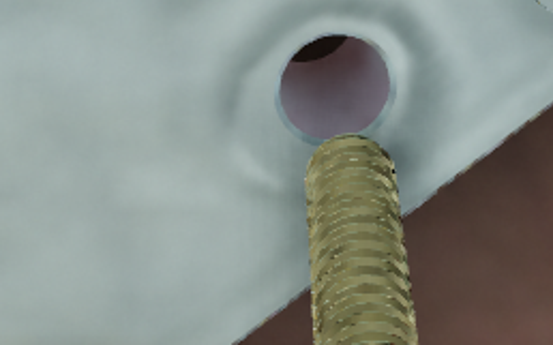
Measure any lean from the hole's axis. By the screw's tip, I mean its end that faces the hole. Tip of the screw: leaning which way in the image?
Right
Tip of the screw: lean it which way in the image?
Left
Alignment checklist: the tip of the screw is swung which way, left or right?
right
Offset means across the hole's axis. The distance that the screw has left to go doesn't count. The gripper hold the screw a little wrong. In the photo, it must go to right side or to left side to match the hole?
Right side
